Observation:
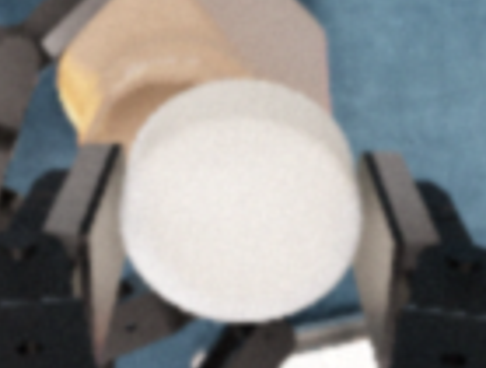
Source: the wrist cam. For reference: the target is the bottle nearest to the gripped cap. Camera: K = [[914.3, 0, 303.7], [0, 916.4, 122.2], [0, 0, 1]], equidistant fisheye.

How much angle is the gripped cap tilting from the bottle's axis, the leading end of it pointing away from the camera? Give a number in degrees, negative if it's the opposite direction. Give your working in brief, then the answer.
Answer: If it were straight, the gripped cap would be seen about 20° from end-on
It's seen about 32° from end-on
Its back end leans 32 - 20 = 12° further from the camera, so its leading end points nearer to the camera
Answer: -12
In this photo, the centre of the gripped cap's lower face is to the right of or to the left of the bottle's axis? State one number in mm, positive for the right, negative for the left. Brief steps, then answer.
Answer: Leading end at (242, 181), bottle at (172, 164)
Gap along the axis ≈ 8.2 mm
Pushed straight on, it lands at (245, 166)
Its miss has a component of 69.7 px to the right
Scale that way ≈ 5.36 px/mm
Offset = 69.7 / 5.36 = 13.0 mm
Answer: 13.0
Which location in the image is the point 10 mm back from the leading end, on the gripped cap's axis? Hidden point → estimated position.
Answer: (241, 213)
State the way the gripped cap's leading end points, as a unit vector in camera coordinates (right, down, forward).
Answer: [-0.04, -0.48, 0.88]
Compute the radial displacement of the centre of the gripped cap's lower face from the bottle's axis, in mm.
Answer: 13.6 mm
